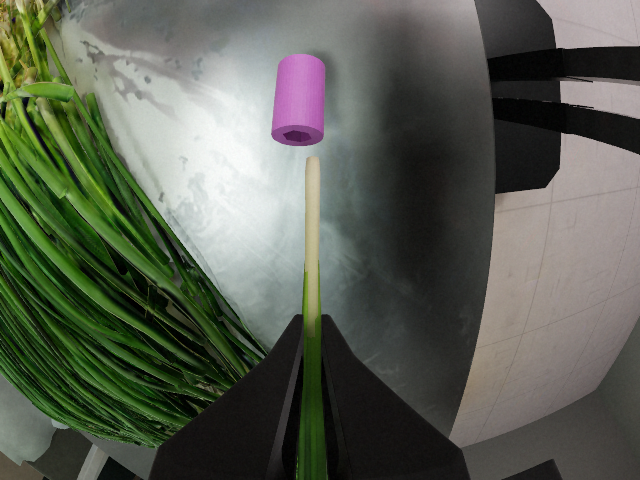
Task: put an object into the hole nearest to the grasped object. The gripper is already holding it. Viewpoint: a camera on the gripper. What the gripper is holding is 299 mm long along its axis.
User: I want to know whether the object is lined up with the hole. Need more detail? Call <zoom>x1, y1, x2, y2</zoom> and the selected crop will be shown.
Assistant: <zoom>250, 110, 390, 250</zoom>
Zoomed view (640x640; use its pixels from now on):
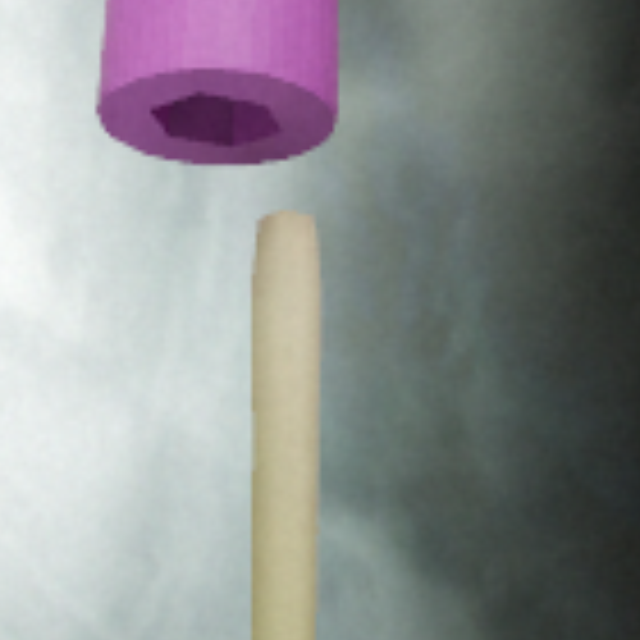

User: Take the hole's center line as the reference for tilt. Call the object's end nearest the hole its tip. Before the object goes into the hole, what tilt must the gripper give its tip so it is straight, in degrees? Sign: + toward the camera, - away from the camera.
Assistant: +8°

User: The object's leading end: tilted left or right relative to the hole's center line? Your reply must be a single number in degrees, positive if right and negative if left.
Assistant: -1

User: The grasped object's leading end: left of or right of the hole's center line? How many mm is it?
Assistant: right, 7.0 mm

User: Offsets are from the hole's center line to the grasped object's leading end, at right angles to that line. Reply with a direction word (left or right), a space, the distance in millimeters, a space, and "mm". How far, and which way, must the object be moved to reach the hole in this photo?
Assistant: left 7.0 mm

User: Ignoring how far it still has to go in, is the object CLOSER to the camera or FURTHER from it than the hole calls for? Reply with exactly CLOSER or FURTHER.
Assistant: FURTHER

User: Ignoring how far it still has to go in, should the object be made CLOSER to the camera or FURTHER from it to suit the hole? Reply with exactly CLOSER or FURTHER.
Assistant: CLOSER
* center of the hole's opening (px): (216, 121)
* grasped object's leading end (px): (287, 213)
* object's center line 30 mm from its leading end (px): (285, 508)
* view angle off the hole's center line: 65°

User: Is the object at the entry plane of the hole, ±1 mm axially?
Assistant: no
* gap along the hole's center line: 5.2 mm
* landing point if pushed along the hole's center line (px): (289, 164)
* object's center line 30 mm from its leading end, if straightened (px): (278, 518)
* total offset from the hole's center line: 12.0 mm
